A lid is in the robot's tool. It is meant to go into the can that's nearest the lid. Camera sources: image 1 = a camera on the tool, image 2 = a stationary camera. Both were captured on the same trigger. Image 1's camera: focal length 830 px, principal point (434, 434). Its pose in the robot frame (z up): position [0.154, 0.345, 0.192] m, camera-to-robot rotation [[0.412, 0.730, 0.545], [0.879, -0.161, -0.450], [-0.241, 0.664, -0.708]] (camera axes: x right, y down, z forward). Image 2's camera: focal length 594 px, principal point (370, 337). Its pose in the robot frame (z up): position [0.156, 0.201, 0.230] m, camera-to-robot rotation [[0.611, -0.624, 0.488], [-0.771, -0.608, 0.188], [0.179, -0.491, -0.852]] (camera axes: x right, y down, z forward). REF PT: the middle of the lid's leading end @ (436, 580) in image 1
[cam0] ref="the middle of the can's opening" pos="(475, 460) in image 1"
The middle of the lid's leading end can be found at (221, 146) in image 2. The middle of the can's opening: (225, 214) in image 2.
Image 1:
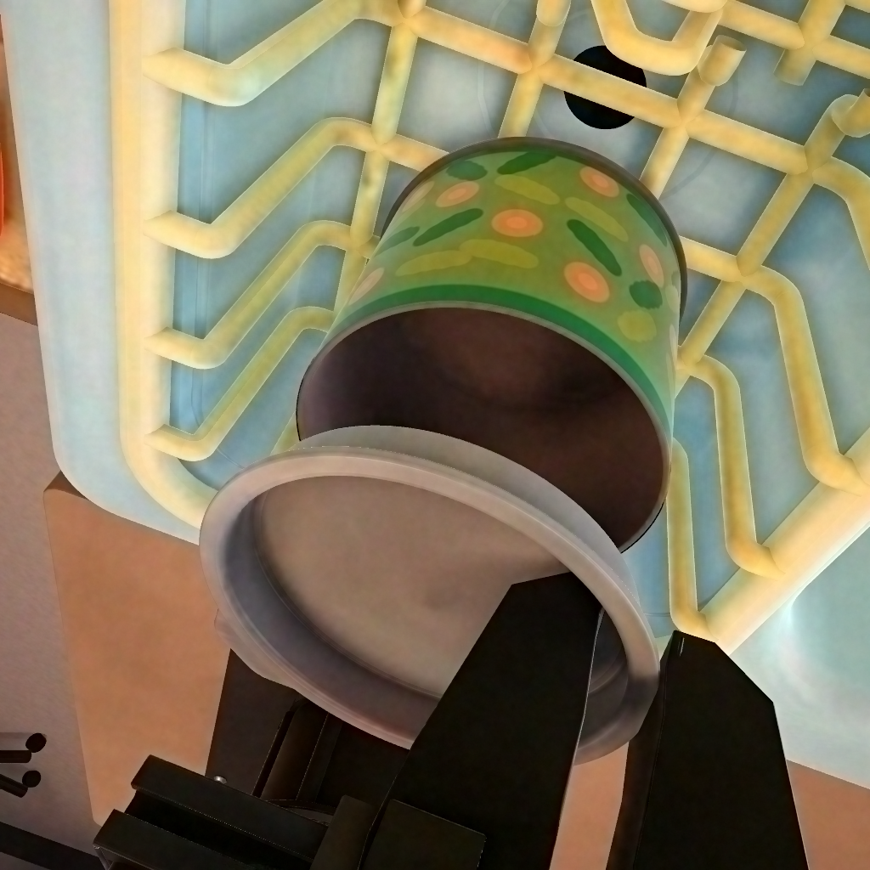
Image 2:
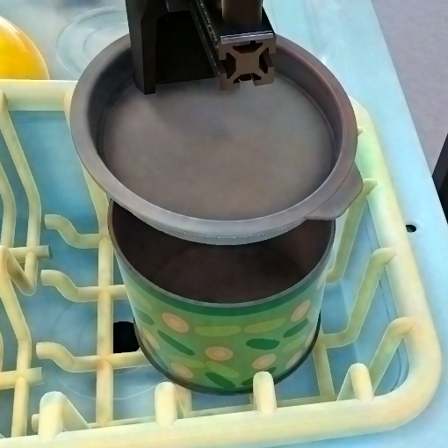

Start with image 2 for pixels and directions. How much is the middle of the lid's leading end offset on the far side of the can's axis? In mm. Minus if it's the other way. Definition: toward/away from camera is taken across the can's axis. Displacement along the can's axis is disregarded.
0

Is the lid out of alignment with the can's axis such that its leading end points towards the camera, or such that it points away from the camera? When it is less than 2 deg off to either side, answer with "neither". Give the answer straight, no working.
Away

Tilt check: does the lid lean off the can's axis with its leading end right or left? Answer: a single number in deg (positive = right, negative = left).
0
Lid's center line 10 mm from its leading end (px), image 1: (413, 634)
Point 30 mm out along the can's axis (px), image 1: (431, 603)
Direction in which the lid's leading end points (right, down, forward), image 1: [0.32, -0.63, 0.71]
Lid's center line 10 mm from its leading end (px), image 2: (220, 116)
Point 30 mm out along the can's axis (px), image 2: (222, 133)
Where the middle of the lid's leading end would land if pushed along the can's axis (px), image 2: (224, 215)
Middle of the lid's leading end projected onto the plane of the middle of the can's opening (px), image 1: (473, 458)

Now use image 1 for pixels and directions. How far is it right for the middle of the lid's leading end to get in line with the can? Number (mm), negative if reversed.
0
